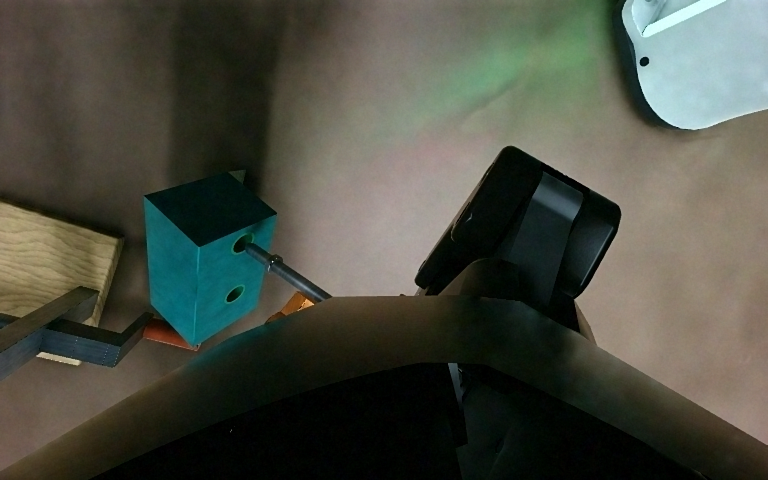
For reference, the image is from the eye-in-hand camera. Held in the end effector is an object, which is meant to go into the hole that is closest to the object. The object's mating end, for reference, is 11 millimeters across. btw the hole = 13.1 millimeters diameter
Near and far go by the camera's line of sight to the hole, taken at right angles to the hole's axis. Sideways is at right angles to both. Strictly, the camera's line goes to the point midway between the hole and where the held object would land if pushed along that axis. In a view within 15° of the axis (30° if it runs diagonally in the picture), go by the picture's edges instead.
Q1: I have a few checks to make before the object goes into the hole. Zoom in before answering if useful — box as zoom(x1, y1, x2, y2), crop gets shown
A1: zoom(220, 210, 320, 310)
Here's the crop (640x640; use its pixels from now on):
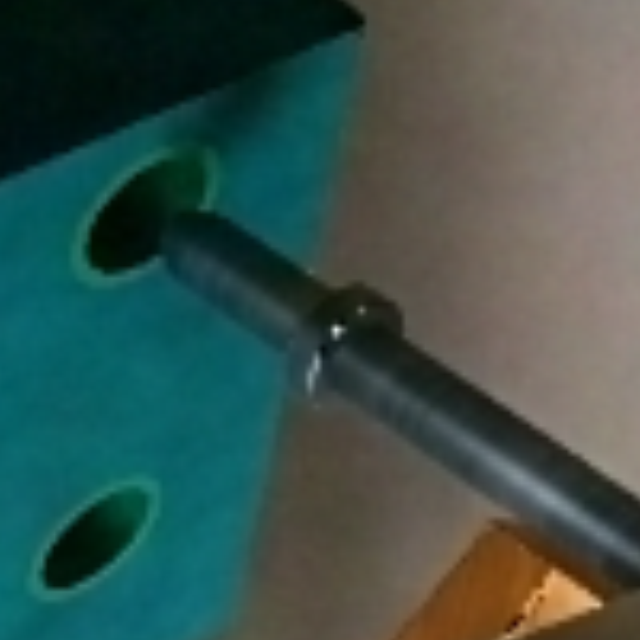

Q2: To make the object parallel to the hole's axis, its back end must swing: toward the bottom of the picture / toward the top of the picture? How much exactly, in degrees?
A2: Down, 6°

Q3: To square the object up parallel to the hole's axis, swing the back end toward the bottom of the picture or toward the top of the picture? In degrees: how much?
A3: Down, 6°

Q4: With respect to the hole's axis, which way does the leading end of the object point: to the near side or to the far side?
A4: Far side

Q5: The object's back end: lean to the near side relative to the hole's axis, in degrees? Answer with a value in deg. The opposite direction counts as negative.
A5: 6
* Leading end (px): (178, 233)
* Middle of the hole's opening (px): (147, 215)
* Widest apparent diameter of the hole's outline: 150 px
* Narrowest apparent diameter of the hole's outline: 76 px
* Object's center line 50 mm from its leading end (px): (607, 529)
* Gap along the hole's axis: 5.6 mm
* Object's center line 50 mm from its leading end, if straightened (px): (583, 593)
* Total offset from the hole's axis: 3.7 mm
